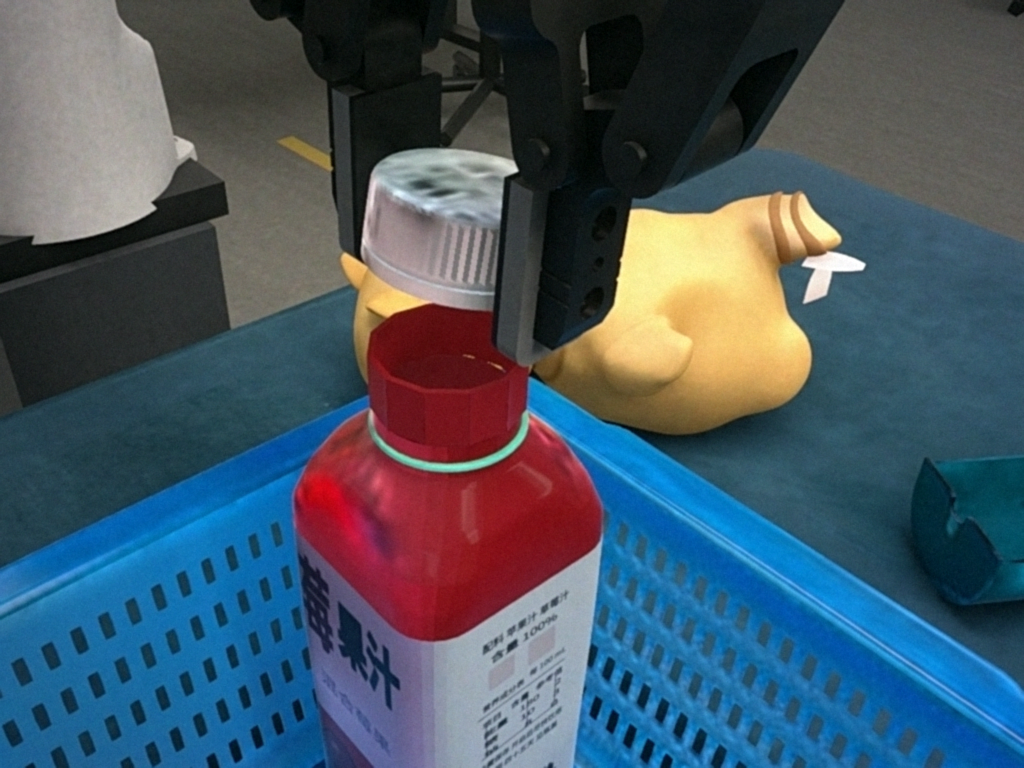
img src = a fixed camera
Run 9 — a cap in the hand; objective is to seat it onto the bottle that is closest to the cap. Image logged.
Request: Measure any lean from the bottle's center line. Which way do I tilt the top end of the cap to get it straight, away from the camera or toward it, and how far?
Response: Toward the camera, 5 degrees
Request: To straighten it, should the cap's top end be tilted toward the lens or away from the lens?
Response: Toward the lens, 5 degrees.
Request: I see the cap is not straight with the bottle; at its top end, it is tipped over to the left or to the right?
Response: It is tipped to the right.
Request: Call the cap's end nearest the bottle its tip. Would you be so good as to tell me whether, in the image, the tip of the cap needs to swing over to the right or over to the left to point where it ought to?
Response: It needs to swing 8° over to the right.
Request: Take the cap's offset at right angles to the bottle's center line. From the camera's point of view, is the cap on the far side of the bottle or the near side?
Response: The far side
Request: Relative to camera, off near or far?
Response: Far
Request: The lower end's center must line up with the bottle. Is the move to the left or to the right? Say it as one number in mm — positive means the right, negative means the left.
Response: -2.6
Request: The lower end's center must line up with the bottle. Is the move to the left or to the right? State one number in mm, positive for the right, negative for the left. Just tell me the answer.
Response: -2.6
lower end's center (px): x=462, y=262
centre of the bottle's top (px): x=448, y=345
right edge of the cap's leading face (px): x=560, y=276
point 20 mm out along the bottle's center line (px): x=449, y=260
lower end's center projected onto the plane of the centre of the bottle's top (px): x=461, y=339
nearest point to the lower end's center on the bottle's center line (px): x=449, y=268
